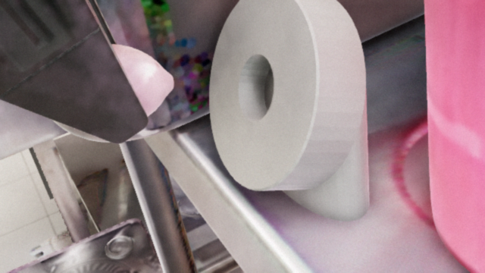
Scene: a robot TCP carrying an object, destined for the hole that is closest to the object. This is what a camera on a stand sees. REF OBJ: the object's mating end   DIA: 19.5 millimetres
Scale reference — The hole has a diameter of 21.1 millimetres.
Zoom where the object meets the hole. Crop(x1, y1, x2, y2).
crop(90, 0, 330, 240)
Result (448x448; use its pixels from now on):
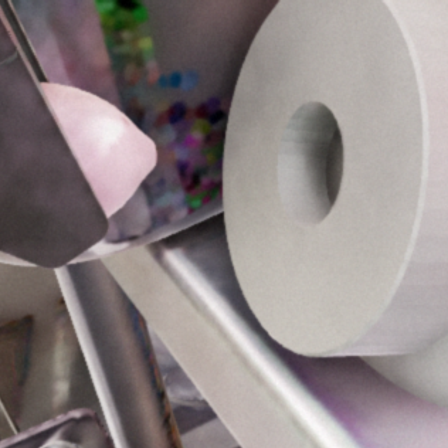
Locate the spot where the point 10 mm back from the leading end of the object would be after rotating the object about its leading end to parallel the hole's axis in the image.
x=93, y=149
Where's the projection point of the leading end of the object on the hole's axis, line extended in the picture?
x=155, y=153
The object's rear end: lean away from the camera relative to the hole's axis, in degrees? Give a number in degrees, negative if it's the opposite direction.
3
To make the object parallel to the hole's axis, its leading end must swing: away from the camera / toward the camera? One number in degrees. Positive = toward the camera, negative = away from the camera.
-3
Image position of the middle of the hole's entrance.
x=308, y=164
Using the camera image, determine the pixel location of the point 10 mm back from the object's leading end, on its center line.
x=92, y=157
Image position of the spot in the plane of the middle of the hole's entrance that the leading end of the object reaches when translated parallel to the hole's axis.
x=307, y=164
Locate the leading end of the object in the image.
x=154, y=153
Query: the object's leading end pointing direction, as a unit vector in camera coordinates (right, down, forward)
[0.89, -0.10, 0.45]
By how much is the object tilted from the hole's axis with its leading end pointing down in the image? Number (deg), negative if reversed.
-7
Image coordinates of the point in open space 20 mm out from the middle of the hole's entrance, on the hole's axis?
x=201, y=156
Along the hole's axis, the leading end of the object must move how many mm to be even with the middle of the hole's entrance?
27.8 mm
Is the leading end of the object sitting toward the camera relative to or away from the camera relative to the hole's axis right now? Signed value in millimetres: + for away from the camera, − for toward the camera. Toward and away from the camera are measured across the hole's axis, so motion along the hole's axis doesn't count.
0.4
